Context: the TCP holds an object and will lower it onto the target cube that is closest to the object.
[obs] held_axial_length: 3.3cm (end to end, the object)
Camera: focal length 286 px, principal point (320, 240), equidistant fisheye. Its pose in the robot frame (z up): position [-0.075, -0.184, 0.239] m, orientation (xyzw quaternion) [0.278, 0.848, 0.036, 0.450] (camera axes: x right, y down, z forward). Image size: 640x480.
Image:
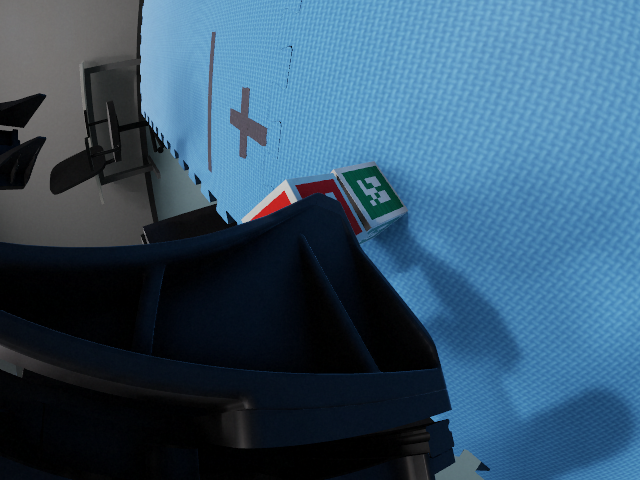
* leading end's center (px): (325, 220)
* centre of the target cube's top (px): (334, 215)
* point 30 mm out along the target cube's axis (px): (284, 233)
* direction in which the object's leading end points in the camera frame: [0.56, -0.26, 0.78]
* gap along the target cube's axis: 6.2 mm
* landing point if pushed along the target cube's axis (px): (335, 216)
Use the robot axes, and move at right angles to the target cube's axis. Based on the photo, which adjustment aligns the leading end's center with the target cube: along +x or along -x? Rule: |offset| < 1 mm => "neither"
neither
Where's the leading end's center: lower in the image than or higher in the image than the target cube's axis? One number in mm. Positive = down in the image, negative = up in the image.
0.6
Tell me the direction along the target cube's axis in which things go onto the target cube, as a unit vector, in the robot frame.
[0.00, 0.00, -1.00]
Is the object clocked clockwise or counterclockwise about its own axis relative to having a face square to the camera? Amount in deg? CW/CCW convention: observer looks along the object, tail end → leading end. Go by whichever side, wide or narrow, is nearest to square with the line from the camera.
10° counterclockwise
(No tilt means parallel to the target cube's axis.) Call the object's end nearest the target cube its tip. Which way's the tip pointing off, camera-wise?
Away from the camera.
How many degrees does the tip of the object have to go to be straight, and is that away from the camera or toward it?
15°, toward the camera
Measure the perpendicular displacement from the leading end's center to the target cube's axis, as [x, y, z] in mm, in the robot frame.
[0.0, -0.7, 0.0]
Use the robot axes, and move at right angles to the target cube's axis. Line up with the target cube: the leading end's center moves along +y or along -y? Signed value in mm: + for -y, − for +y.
0.7
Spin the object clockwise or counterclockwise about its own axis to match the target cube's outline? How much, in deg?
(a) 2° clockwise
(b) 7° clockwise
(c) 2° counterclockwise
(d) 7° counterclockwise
d
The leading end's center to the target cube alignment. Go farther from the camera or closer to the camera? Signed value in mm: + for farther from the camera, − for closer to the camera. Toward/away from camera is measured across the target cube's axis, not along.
0.2
